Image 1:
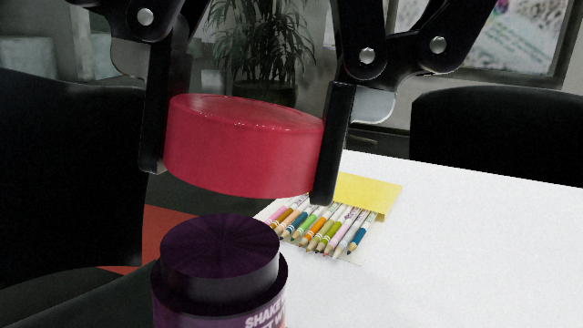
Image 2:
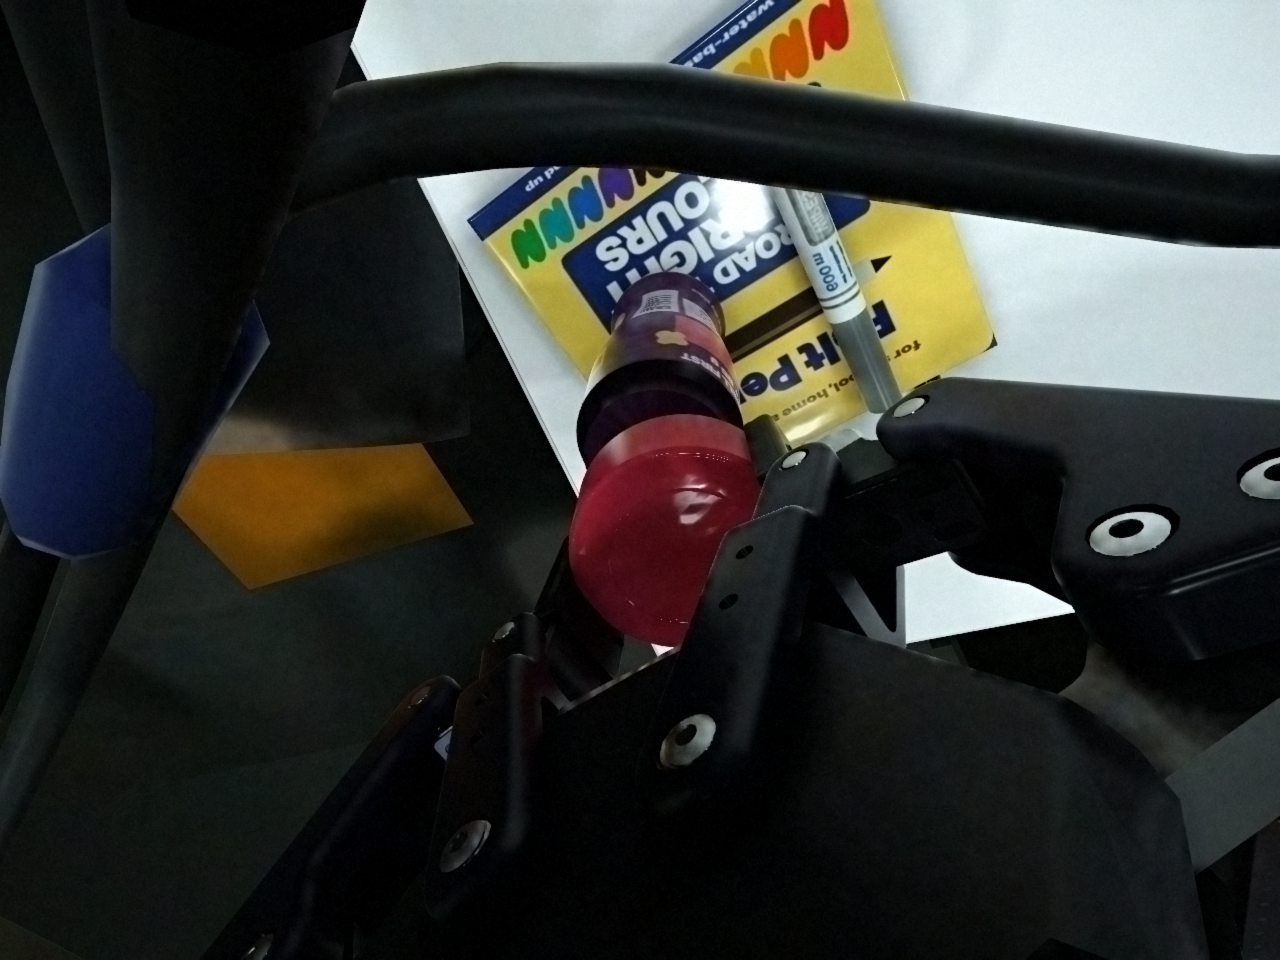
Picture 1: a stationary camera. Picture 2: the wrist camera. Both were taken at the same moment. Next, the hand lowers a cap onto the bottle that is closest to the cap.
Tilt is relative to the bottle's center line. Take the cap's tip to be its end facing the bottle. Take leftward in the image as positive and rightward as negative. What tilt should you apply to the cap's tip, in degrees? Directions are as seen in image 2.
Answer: -2°
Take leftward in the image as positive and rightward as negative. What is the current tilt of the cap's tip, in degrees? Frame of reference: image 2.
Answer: 2°
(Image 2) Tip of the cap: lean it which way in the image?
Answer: Right
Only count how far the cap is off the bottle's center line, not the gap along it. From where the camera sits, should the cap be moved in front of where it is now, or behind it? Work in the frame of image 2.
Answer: behind
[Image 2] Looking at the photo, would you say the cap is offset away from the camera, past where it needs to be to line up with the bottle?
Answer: No
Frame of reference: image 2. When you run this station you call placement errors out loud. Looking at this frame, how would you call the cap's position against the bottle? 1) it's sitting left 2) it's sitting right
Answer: 2
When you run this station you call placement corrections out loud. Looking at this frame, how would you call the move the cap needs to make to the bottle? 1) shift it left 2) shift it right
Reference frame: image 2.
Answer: 1
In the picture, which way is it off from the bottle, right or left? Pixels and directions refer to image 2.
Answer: right
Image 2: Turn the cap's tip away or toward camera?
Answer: toward
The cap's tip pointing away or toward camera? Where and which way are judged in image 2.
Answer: away
